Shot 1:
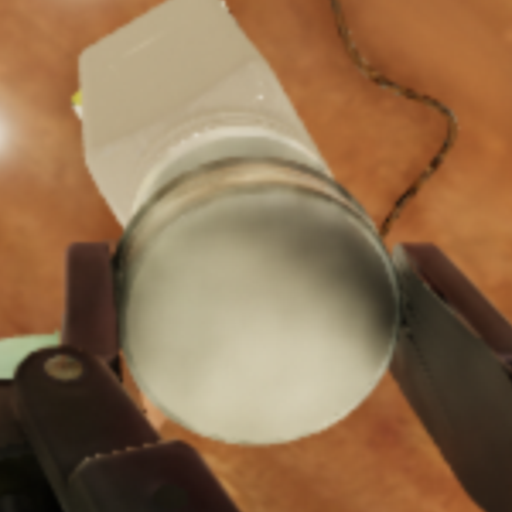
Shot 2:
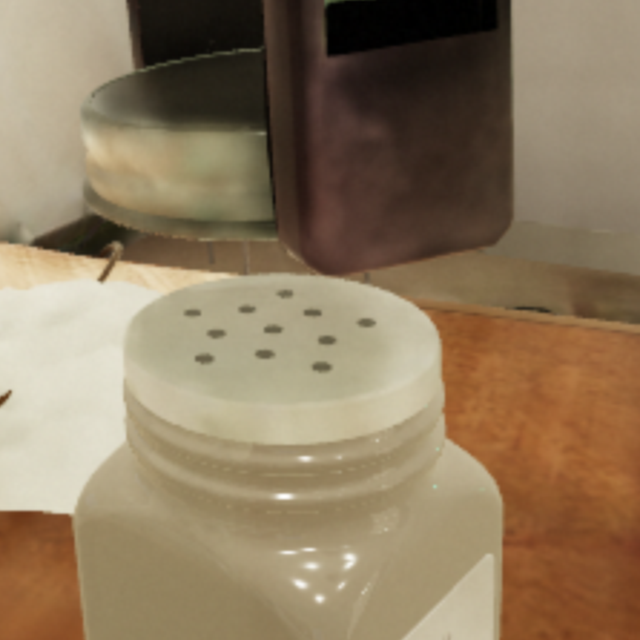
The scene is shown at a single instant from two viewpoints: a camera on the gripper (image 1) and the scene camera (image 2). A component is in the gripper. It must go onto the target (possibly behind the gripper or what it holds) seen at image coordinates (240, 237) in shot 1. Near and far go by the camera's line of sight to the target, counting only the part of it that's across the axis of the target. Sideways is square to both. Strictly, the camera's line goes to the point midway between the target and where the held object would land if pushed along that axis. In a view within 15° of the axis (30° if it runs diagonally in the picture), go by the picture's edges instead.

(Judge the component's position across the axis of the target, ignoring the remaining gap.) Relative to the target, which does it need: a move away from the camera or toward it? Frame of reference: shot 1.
away

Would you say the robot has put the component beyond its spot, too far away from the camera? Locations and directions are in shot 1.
No

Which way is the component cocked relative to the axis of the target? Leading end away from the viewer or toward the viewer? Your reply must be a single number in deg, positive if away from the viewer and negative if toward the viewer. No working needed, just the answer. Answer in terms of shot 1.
2

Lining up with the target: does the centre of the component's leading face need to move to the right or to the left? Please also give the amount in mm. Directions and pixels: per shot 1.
Right, 2.2 mm

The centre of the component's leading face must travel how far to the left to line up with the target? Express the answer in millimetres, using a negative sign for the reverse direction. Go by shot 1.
-2.2
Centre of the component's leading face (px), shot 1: (246, 287)
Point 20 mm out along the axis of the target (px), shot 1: (262, 290)
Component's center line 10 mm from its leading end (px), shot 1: (258, 316)
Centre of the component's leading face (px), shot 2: (269, 174)
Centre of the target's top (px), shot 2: (276, 327)
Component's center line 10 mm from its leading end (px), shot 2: (262, 92)
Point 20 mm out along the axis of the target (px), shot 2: (269, 175)
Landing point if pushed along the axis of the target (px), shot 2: (275, 338)
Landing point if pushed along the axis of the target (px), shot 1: (224, 231)
